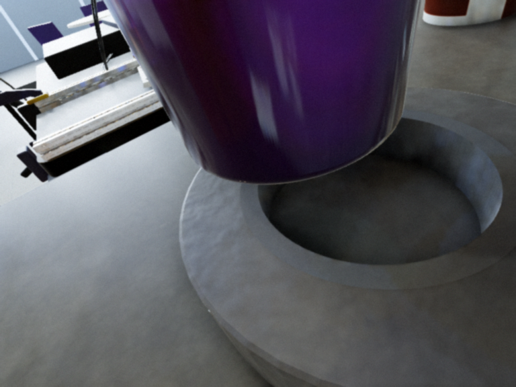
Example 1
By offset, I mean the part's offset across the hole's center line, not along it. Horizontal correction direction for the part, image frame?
right
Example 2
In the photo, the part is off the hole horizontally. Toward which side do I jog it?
The right side
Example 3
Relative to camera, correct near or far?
Near
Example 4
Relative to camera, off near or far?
Far
